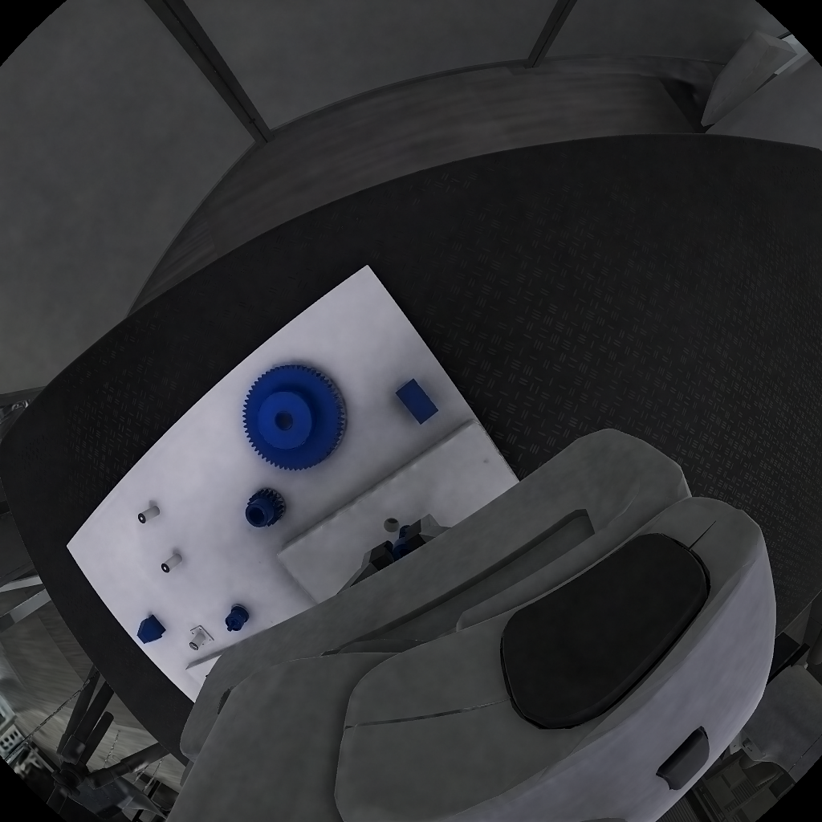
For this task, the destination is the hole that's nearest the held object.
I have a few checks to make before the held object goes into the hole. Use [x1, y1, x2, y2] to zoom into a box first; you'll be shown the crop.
[350, 470, 450, 570]
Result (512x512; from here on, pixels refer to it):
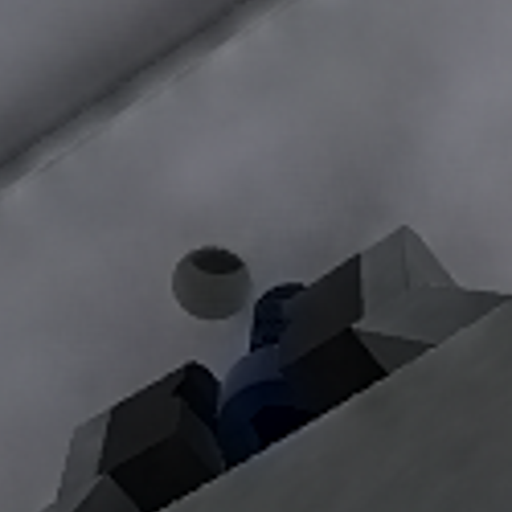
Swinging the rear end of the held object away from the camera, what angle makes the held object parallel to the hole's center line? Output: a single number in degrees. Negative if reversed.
-1
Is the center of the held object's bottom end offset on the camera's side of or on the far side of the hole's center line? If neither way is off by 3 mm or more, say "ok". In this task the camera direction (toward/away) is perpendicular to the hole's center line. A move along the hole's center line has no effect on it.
ok
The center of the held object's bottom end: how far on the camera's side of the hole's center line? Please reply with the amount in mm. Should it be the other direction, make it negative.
2.0
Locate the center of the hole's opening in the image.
(211, 284)
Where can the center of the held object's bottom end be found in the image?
(291, 315)
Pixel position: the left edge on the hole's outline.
(172, 280)
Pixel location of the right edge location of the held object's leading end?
(329, 319)
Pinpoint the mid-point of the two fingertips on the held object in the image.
(286, 373)
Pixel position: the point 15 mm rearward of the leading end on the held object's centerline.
(286, 376)
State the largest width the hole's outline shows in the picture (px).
79
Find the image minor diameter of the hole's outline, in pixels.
70
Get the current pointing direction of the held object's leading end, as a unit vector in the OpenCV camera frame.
[0.02, -0.11, 0.99]
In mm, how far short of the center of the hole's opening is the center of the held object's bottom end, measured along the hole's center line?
10.8 mm
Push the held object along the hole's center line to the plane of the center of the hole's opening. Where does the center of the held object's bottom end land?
(293, 277)
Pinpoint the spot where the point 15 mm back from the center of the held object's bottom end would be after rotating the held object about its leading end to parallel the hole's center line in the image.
(288, 374)
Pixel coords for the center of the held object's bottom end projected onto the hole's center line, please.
(205, 322)
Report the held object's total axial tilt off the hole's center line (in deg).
1
